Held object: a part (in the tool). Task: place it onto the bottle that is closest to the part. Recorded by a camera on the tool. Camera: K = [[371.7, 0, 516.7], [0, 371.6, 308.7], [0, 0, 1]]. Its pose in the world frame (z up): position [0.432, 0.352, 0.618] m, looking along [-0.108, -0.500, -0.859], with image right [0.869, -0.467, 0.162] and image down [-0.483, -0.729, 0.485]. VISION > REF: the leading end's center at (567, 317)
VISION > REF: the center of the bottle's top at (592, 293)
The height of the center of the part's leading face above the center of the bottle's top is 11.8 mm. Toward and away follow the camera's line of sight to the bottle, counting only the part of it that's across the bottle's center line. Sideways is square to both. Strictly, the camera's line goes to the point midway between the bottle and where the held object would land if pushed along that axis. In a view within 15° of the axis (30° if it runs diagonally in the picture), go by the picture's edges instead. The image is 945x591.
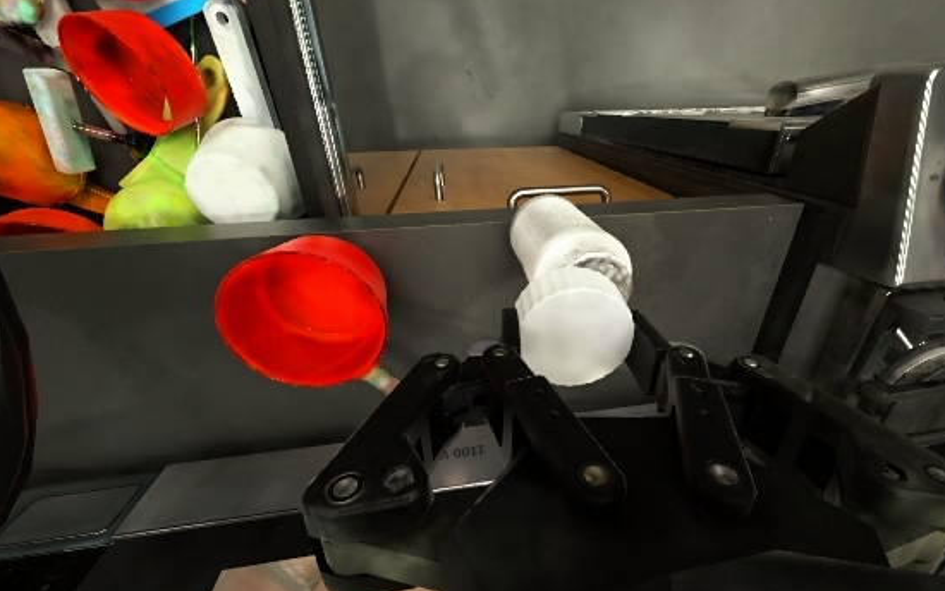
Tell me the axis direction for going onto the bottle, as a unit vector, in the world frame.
[0.00, 0.00, -1.00]
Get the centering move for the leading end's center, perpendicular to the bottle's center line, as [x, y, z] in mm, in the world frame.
[16.2, -2.6, 0.0]
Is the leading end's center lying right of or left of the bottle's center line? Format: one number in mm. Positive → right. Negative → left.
-16.0
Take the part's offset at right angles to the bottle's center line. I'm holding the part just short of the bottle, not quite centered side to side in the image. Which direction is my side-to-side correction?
Rightward.
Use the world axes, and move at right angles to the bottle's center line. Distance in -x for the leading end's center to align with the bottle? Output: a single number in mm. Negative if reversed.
-16.2
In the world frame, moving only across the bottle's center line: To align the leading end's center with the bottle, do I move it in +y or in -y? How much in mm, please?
2.6 mm -y
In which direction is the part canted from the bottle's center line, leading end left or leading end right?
right
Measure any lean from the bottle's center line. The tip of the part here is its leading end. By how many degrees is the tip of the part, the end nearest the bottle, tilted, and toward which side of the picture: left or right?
6° to the right
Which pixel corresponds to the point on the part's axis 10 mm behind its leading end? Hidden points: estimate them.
(571, 329)
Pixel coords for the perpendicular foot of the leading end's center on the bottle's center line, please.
(601, 304)
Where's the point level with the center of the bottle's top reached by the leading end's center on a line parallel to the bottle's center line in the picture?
(561, 305)
